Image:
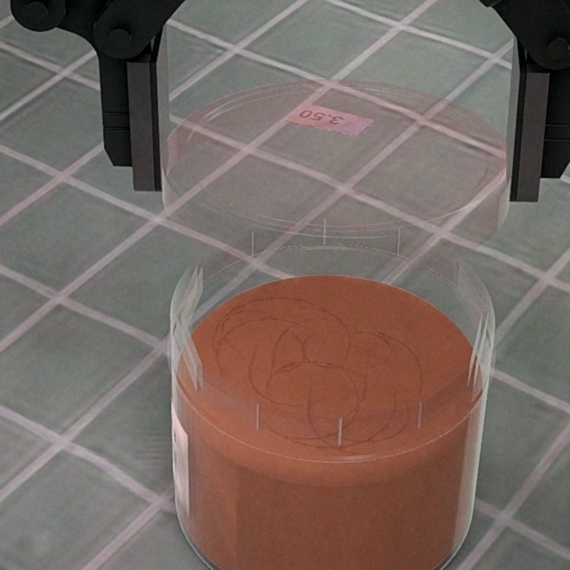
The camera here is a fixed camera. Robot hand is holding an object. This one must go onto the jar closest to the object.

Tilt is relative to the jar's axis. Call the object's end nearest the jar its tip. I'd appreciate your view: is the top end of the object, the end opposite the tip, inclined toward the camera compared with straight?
No
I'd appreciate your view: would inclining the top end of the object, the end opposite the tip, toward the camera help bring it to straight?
Yes
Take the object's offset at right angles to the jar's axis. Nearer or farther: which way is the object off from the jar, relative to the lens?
Farther
